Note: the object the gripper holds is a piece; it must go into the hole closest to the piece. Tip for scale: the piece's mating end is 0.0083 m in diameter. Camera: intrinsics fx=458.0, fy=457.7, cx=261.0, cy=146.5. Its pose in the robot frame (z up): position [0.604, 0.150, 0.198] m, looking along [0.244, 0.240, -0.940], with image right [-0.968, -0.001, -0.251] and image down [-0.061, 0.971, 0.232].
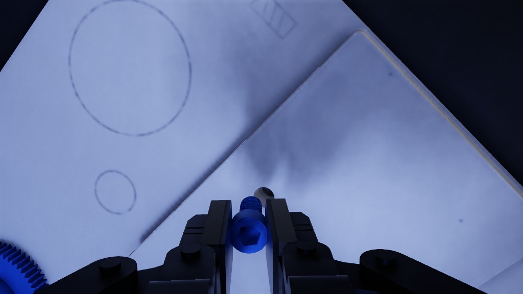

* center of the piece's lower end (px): (251, 205)
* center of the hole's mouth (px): (263, 197)
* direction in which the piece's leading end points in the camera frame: [0.01, -0.22, 0.97]
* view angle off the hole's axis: 25°
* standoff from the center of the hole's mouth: 18 mm
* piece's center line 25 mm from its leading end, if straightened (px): (230, 232)
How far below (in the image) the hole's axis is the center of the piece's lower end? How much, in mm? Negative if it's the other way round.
-3
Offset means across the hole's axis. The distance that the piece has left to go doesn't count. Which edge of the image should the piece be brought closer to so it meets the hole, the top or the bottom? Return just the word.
bottom
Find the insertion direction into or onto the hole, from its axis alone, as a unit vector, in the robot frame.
[0.00, 0.00, -1.00]
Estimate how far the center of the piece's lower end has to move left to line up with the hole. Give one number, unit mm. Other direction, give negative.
0
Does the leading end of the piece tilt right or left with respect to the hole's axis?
left
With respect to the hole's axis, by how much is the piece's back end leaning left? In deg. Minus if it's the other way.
-14
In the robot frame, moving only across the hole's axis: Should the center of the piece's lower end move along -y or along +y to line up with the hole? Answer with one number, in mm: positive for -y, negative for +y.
-3
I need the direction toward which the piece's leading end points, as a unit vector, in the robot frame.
[0.24, 0.02, -0.97]
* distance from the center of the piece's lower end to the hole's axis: 3 mm
